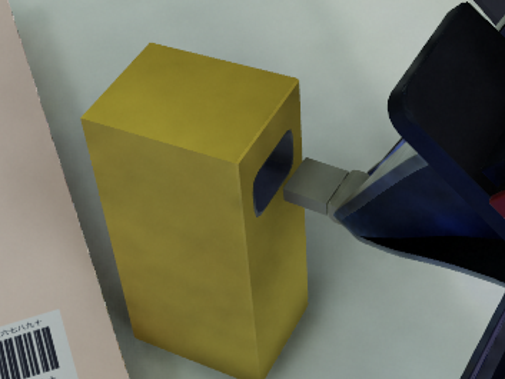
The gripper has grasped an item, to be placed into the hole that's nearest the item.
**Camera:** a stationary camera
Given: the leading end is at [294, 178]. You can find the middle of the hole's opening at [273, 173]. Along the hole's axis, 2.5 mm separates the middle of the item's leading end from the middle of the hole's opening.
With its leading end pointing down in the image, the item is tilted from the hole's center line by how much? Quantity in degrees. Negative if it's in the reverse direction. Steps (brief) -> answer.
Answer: Leading end at [294, 178]
10 mm back along its center line: [330, 191]
If it were straight, that would be at [332, 189]
The difference has a component of 1.9 px down in the image
At about 4.16 px/mm, that's 1.9 / 4.16 = 0.5 mm
Its tail end leans asin(0.5 / 10) = 3° that way, so its leading end points up in the image
So: -3

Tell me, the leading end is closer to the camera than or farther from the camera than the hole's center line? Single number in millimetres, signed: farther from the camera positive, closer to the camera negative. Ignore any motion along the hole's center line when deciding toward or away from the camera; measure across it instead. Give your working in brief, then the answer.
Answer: Leading end at [294, 178], hole at [273, 173]
Gap along the axis ≈ 2.5 mm
Pushed straight in, it lands at [285, 175]
Its miss has a component of 11.5 px farther from the camera
Scale that way ≈ 1.42 px/mm
Offset = 11.5 / 1.42 = 8.1 mm
So: +8.1

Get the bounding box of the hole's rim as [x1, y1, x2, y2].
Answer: [253, 127, 292, 218]

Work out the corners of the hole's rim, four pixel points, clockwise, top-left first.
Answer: [290, 127], [292, 166], [257, 218], [253, 180]

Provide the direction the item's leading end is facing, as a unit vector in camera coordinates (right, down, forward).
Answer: [-0.83, -0.32, 0.46]
